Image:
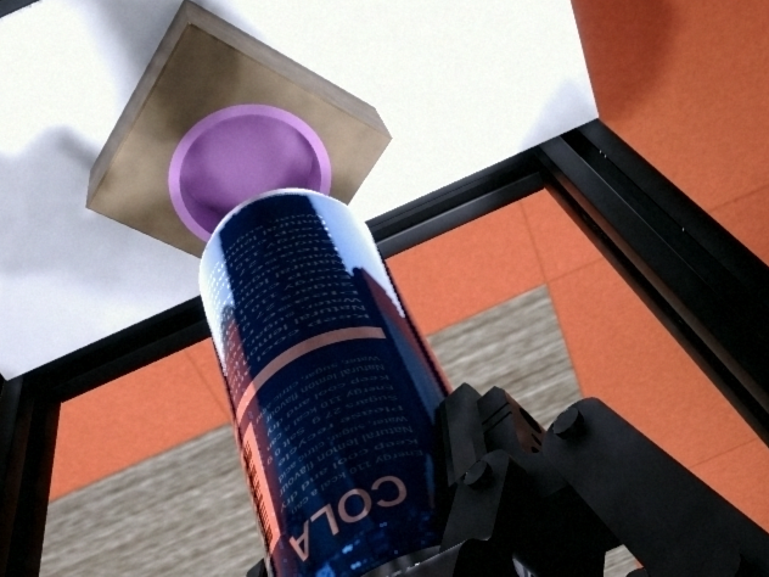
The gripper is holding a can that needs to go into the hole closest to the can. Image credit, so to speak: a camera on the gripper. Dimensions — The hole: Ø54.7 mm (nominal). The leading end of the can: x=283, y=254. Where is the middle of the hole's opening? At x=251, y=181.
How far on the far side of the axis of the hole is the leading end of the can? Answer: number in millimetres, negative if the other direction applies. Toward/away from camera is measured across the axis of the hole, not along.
-14.8

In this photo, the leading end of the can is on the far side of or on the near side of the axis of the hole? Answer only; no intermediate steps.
Near side

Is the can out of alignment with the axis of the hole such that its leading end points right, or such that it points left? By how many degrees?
Left, 4°

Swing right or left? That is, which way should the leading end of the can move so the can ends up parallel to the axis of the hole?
Right

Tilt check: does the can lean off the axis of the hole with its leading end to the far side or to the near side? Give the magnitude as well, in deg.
Near side, 6°

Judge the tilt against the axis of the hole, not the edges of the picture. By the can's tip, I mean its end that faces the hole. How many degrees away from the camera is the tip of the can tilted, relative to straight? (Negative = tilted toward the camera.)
-6°
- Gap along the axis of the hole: 87.2 mm
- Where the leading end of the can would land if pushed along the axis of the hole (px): x=254, y=144
